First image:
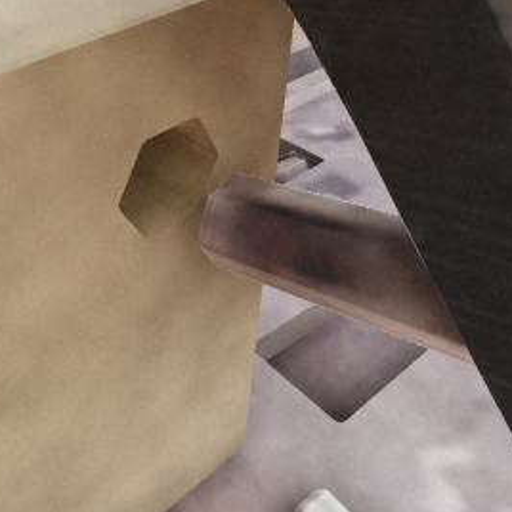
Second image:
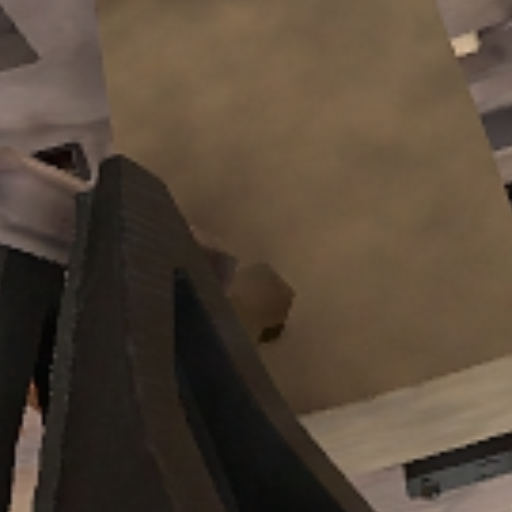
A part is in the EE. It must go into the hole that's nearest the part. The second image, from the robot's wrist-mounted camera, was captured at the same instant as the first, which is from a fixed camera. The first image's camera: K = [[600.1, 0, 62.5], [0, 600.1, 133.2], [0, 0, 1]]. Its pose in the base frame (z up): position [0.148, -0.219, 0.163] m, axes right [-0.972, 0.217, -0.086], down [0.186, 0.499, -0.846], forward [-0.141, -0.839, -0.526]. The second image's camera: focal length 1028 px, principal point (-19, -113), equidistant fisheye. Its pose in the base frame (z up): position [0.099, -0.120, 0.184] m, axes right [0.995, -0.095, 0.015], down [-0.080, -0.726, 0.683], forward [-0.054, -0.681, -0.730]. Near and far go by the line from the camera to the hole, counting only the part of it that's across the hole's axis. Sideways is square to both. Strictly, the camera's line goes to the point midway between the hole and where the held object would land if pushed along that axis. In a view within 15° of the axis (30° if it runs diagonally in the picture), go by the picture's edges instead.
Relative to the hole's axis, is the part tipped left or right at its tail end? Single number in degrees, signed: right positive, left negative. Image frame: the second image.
-13

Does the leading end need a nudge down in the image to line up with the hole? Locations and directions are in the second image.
Yes

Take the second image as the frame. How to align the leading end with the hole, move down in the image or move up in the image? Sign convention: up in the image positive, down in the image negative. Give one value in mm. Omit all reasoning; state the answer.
-5.6

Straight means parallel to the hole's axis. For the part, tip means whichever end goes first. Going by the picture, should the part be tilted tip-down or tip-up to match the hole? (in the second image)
tip-down

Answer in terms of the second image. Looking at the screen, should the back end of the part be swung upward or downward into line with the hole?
upward

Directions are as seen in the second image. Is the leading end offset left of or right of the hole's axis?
Left

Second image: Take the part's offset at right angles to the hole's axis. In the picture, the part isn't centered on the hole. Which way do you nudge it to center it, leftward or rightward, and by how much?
Rightward, 4.6 mm
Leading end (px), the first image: (219, 216)
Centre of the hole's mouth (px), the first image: (170, 179)
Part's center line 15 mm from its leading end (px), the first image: (351, 260)
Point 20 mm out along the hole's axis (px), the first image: (323, 281)
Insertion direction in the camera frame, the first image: [-0.55, -0.40, 0.73]
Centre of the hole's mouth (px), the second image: (248, 305)
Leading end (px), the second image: (210, 273)
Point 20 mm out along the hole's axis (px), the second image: (214, 260)
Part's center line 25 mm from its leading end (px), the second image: (125, 242)
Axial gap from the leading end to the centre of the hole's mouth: 3.5 mm
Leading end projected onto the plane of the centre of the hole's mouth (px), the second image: (216, 280)
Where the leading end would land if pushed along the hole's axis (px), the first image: (198, 202)

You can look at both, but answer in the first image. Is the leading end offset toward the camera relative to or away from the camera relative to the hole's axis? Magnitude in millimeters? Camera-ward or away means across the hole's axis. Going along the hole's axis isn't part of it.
7.3 mm away

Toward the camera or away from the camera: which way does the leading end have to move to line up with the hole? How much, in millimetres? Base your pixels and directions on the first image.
7.3 mm toward
